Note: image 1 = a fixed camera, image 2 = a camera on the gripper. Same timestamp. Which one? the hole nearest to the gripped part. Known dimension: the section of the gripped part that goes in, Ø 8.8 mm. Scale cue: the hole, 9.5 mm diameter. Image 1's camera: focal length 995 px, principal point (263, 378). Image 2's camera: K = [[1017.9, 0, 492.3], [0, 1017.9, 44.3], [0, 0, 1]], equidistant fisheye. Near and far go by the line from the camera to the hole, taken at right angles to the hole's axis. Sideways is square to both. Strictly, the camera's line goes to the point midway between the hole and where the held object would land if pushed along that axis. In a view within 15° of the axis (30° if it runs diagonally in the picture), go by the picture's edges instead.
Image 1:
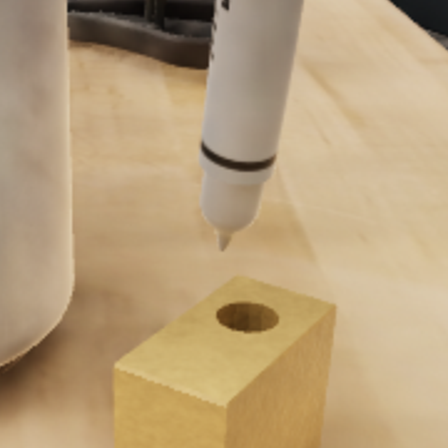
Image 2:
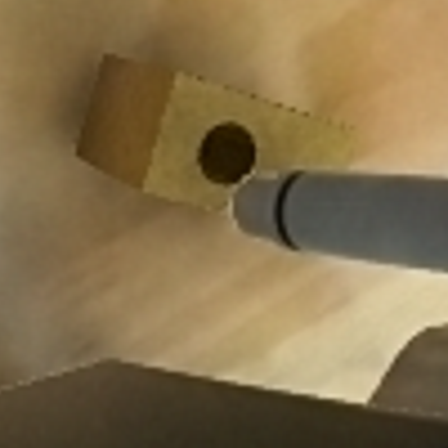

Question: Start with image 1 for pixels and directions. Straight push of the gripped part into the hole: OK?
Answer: No. Swing the gripped part's rear end 5.1° to the left and 12.5° further from the camera, pivoting on its leading end. Shift the gripped part 4.4 mm to the right and 5.5 mm nearer to the camera. Then slide it straight in.
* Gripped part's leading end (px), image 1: (222, 249)
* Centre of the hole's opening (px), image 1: (247, 316)
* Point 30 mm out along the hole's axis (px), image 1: (262, 115)
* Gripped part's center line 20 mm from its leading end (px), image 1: (241, 130)
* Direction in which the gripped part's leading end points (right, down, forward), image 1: [-0.16, 0.70, 0.69]
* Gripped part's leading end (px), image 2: (224, 204)
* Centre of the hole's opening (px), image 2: (227, 154)
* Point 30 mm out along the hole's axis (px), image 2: (341, 194)
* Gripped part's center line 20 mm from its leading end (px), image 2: (324, 212)
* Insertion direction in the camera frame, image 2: [-0.67, -0.07, 0.74]
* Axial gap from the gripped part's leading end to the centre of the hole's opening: 8.0 mm
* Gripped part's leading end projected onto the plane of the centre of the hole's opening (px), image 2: (199, 192)
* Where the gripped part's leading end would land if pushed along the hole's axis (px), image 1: (219, 297)
